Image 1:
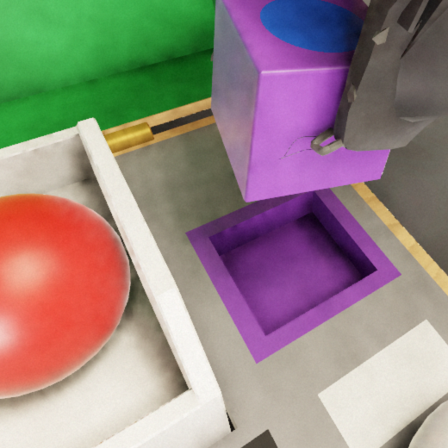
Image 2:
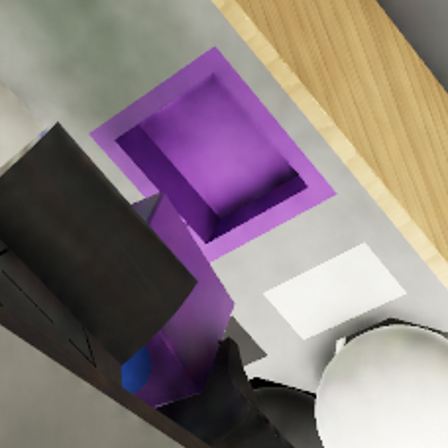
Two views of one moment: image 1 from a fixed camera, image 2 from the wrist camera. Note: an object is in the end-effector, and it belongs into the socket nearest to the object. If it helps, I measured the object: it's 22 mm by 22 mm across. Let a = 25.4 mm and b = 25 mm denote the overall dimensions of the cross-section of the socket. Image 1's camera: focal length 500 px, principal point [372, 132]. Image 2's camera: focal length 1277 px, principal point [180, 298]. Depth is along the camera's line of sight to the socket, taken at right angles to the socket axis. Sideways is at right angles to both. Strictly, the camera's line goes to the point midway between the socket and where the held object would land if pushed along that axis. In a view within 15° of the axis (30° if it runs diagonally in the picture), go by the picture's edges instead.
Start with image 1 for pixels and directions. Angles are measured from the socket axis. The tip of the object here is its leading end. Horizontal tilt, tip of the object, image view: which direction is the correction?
Right

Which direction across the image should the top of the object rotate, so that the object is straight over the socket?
Left

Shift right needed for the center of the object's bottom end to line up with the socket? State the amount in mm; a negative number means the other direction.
-0.3

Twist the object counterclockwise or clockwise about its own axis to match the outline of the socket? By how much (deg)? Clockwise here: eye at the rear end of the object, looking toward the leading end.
counterclockwise, 10°

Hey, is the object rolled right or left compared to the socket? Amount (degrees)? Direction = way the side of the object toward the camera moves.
left, 10°
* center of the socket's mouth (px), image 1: [292, 253]
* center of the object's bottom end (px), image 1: [294, 144]
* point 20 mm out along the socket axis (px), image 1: [292, 188]
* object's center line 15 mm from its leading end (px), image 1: [308, 66]
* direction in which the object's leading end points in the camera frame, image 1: [-0.23, 0.76, 0.60]
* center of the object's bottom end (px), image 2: [141, 270]
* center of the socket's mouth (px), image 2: [210, 163]
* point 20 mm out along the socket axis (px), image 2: [166, 229]
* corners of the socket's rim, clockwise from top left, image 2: [114, 137], [215, 72], [309, 189], [205, 244]
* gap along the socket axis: 30.9 mm
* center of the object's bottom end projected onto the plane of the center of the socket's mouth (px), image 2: [211, 163]
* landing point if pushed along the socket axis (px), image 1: [294, 253]

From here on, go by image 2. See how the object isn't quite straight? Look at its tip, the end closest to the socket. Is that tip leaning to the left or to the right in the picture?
Left

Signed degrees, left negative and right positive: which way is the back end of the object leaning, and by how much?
+4°
